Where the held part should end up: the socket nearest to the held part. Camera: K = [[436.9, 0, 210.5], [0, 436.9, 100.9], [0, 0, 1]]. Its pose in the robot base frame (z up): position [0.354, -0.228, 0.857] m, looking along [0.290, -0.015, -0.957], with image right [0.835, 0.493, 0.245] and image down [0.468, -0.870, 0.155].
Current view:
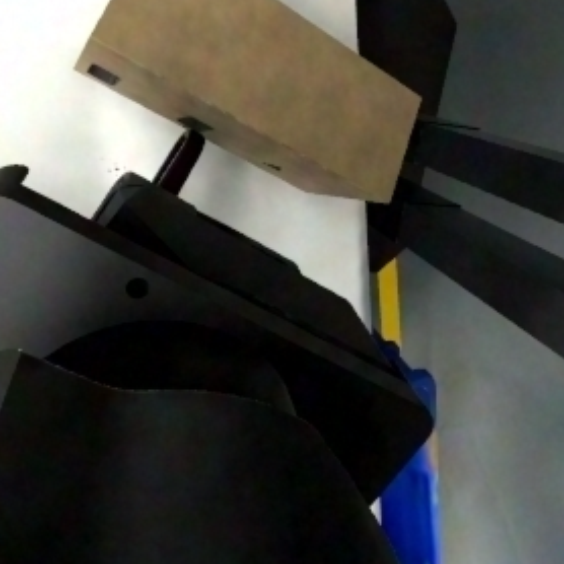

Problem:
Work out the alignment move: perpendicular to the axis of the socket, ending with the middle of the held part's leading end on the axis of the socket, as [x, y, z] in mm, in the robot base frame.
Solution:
[-2.8, 0.3, 0.9]
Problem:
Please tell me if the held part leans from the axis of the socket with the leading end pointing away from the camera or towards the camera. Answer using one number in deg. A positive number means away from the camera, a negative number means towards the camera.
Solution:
-6.7
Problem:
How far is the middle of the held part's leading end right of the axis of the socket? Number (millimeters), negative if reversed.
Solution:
2.4
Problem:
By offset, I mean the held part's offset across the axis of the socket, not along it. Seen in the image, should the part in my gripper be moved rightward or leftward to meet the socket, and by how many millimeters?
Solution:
Leftward, 2.4 mm
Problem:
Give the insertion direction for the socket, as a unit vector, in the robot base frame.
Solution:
[0.00, 0.95, -0.30]
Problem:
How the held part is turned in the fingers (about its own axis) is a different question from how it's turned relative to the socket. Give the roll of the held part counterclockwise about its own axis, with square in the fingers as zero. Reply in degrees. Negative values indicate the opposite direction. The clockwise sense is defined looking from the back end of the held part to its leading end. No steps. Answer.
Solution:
-1.5
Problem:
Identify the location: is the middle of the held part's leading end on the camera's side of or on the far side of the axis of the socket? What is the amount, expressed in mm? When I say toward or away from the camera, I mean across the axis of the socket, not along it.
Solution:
Can't tell exactly from this view: probably between 2.0 mm to the camera's side and 15.0 mm to the far side. A closer look or another angle would help.
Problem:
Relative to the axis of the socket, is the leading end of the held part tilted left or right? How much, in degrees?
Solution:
right, 6.2°
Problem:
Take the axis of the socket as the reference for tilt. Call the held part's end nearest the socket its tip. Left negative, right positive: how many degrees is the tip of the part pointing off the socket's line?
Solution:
6.2°
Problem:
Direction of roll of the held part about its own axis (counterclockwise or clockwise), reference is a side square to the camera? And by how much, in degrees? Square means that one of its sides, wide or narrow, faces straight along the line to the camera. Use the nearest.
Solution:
clockwise, 15.6°
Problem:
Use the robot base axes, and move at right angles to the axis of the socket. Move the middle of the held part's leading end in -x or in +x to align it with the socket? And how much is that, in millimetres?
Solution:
-x, 2.8 mm
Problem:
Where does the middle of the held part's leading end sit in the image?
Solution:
[197, 131]
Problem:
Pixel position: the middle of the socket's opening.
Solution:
[194, 124]
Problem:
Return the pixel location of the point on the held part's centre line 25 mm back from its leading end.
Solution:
[166, 185]
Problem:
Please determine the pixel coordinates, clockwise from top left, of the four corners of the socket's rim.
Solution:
[175, 119], [190, 116], [215, 129], [198, 131]
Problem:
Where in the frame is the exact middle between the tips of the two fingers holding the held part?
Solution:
[150, 204]
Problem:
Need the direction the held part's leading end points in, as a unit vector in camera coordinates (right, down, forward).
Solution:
[0.50, -0.85, 0.16]
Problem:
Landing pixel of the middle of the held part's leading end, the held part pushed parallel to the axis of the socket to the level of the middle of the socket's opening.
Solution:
[199, 127]
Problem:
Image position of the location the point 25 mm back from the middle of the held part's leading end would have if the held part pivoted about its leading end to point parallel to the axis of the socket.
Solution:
[172, 188]
